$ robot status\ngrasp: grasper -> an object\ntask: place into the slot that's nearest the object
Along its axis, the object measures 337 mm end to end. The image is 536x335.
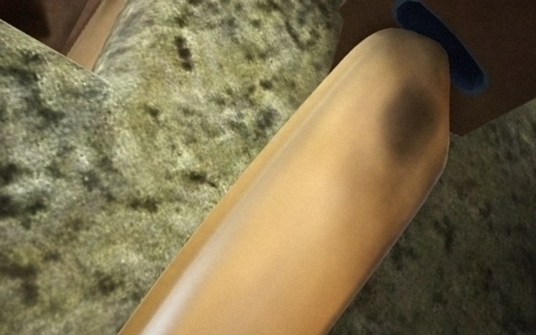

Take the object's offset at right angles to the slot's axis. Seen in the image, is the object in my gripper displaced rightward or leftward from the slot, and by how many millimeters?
Leftward, 1.6 mm

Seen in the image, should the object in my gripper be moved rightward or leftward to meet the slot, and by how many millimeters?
Rightward, 1.6 mm

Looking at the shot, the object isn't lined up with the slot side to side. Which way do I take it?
Right

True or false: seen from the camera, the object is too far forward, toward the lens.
True

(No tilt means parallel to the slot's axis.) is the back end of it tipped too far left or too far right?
left
